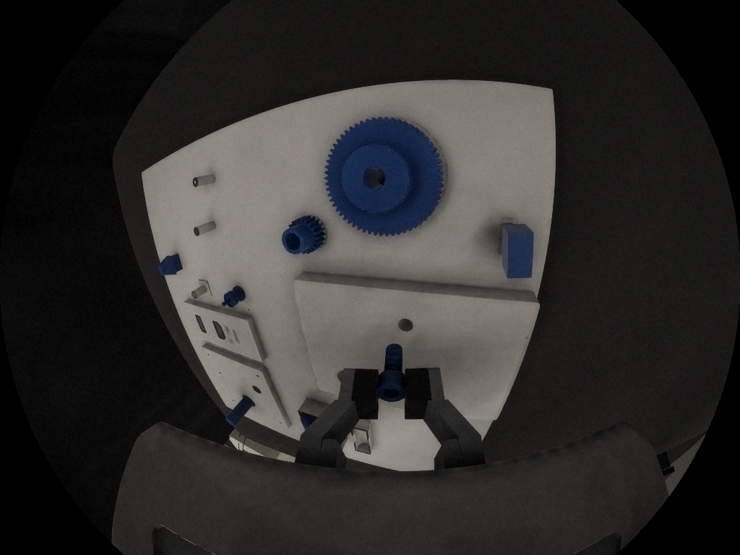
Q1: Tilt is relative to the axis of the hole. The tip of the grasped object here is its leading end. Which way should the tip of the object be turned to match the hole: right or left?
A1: Right
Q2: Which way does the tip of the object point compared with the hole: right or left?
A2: Left
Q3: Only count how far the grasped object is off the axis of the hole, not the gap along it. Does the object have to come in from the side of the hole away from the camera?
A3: No
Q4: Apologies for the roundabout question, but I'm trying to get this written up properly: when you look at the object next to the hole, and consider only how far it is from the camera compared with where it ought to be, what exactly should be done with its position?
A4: Move it farther from the camera
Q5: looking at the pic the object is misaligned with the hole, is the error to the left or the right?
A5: to the left
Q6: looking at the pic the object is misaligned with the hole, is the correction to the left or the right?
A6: to the right
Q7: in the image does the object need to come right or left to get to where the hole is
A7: right
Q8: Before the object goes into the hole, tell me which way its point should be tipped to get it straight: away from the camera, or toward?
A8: Toward
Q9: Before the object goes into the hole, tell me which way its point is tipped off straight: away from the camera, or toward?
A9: Away
